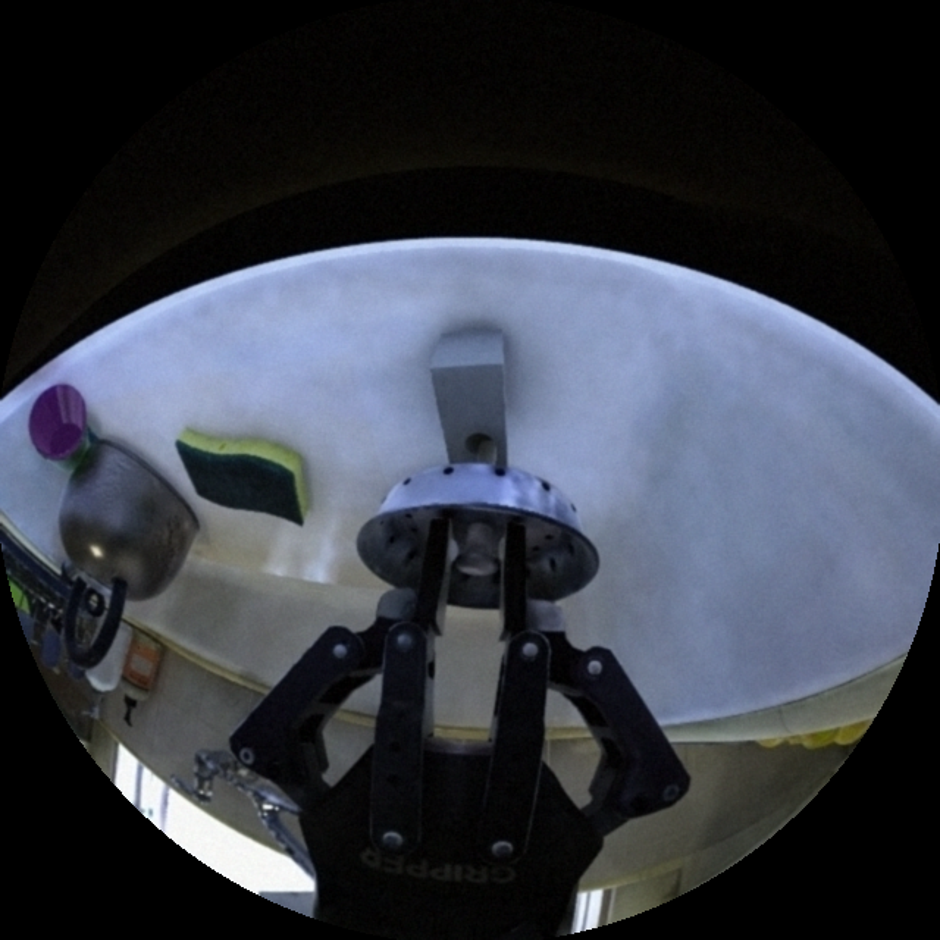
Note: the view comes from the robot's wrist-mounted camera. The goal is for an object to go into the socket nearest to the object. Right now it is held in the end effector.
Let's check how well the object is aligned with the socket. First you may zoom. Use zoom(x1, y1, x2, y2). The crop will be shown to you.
zoom(430, 370, 580, 520)
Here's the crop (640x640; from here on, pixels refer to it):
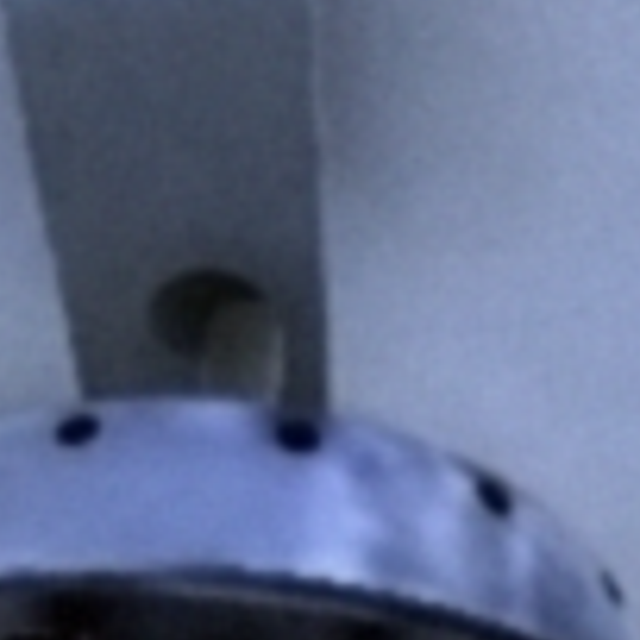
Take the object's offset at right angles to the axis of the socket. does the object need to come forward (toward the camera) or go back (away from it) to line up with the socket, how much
back, 2 mm
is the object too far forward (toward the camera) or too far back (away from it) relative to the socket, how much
too far forward, 2 mm
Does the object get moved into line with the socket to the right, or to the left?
left
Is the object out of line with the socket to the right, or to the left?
right
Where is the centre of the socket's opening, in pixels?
(210, 317)
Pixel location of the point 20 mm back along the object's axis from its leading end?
(232, 466)
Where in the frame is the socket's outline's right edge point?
(273, 321)
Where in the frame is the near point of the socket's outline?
(212, 269)
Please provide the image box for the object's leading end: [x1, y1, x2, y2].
[209, 294, 282, 346]
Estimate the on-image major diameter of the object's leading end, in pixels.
74
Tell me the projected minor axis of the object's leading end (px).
53
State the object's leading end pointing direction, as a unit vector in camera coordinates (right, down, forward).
[0.10, -0.75, 0.66]
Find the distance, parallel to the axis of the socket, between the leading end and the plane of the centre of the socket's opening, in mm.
2 mm
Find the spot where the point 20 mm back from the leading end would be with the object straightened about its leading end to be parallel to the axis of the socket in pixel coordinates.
(240, 464)
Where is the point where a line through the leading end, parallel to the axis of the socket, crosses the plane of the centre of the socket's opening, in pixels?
(246, 306)
